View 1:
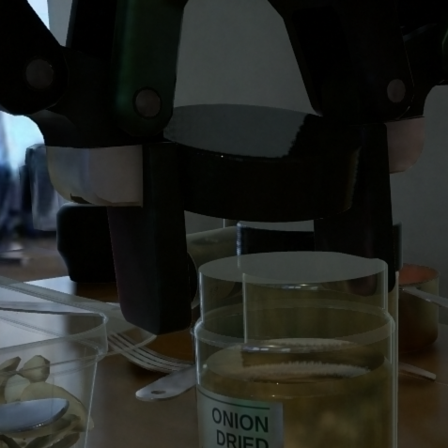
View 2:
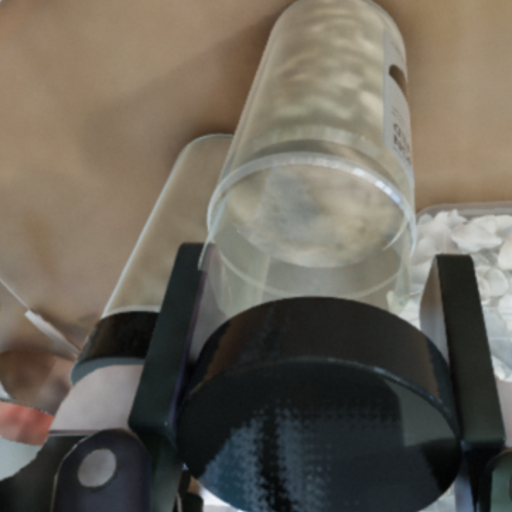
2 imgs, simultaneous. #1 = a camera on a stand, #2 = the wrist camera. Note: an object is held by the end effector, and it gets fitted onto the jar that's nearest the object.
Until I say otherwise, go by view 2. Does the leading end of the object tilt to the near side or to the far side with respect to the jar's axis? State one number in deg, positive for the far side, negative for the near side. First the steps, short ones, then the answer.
Leading end at (322, 391)
10 mm back along its center line: (318, 444)
If it were straight, that would be at (316, 450)
The difference has a component of 5.2 px to the near side
At about 2.34 px/mm, that's 5.2 / 2.34 = 2.2 mm
Its back end leans asin(2.2 / 10) = 13° that way, so its leading end points to the far side
Answer: +13
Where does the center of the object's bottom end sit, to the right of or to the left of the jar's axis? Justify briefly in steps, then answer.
Leading end at (322, 391), jar at (304, 287)
Gap along the axis ≈ 15.6 mm
Pushed straight on, it lands at (330, 315)
Its miss has a component of 29.6 px right
Scale that way ≈ 5.24 px/mm
Offset = 29.6 / 5.24 = 5.6 mm
Answer: Right
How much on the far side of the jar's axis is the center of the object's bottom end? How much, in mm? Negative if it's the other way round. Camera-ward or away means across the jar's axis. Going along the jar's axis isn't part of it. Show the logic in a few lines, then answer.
View 2: leading end at (322, 391), jar at (304, 287)
View 1: leading end at (250, 187), jar at (293, 265)
Let g be the gap along the axis, d the offset away from view 2's camera, and s the offset to the right in view 2
s ≈ 5.6 mm
In view 2 it looks 17.3 mm out along the axis: 0.81 g + 0.59 d - 0.02 s = 17.3
In view 1 it looks 16.2 mm out along the axis: 0.99 g + 0.14 d - 0.07 s = 16.2
Solving: g = 15.6 mm, d = 8.1 mm
Answer: +8.1
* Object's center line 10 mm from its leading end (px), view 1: (253, 140)
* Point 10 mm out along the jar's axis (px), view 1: (292, 217)
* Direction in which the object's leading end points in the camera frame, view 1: [-0.10, 0.90, 0.43]
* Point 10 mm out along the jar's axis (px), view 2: (296, 334)
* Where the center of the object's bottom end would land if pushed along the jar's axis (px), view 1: (252, 262)
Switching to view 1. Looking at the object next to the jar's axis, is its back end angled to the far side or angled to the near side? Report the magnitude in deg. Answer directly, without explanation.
Near side, 12°
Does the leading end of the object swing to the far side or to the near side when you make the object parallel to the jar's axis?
Near side
